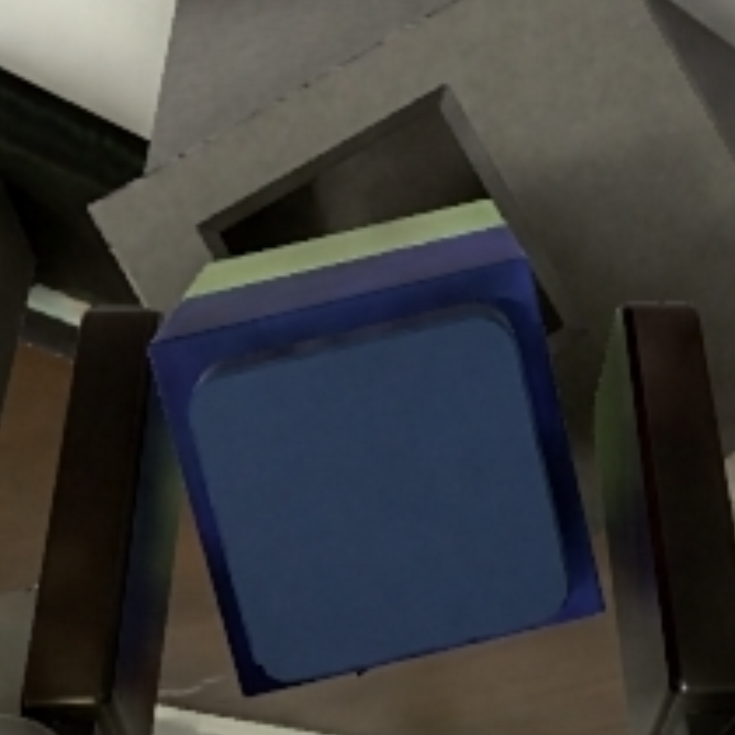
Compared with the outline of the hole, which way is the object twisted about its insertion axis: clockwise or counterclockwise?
It's twisted clockwise.

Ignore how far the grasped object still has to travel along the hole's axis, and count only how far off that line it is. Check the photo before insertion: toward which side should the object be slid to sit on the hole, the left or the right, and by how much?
The right, 1.4 mm

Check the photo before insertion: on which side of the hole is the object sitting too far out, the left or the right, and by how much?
The left, 1.4 mm

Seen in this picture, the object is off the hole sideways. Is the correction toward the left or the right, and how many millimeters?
Toward the right, 1.4 mm

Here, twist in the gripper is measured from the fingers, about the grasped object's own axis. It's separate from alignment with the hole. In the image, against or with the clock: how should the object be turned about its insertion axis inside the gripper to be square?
with the clock

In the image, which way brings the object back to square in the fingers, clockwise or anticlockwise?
clockwise

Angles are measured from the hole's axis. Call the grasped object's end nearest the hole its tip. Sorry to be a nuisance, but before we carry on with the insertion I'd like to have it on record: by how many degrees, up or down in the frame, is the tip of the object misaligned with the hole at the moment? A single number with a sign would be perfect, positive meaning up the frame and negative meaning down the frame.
+11°

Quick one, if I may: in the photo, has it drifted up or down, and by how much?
Down, 10.0 mm

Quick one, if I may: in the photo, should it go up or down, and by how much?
Up, 10.0 mm

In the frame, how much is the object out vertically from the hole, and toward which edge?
10.0 mm, toward the bottom edge
